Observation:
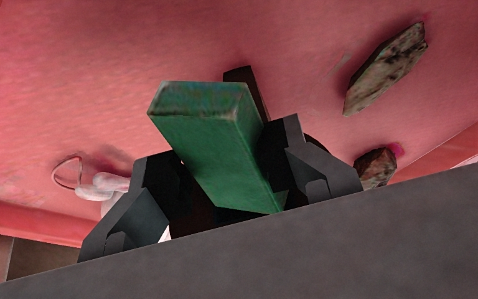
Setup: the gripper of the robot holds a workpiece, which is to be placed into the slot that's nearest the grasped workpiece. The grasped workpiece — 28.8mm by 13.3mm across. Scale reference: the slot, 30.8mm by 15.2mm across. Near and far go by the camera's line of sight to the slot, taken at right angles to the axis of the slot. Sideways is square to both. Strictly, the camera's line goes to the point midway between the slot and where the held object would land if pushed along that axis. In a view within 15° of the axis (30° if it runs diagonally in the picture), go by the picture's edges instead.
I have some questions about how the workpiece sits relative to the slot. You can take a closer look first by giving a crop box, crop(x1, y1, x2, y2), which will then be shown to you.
crop(170, 30, 390, 250)
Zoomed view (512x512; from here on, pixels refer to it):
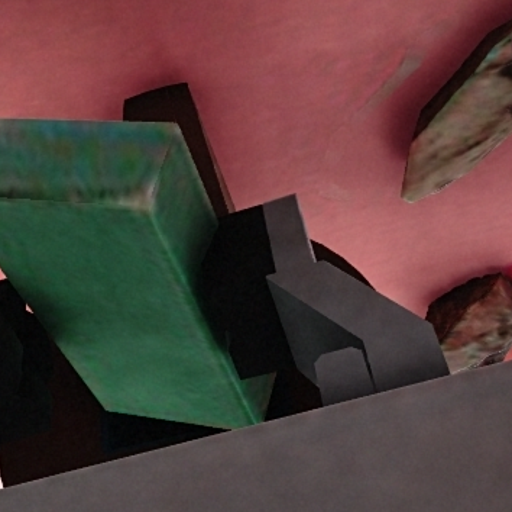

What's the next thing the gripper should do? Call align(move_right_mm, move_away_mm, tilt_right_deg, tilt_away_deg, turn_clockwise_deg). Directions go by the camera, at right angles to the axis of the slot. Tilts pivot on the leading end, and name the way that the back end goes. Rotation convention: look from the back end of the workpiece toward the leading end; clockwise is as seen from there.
align(-0.3, 0.1, 0, 0, -22)

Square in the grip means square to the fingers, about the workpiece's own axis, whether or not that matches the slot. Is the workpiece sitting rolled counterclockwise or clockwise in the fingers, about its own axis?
clockwise

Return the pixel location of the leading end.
[190, 388]

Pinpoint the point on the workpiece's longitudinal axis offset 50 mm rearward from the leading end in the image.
[91, 215]

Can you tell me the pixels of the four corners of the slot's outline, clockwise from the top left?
[104, 373], [270, 334], [284, 411], [109, 450]

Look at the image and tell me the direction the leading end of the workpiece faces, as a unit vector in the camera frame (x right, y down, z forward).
[0.29, 0.55, 0.79]

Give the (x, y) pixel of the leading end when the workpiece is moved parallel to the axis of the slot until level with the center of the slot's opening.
[192, 391]

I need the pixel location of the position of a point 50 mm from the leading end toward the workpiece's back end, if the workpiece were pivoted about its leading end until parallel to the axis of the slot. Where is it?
[91, 216]
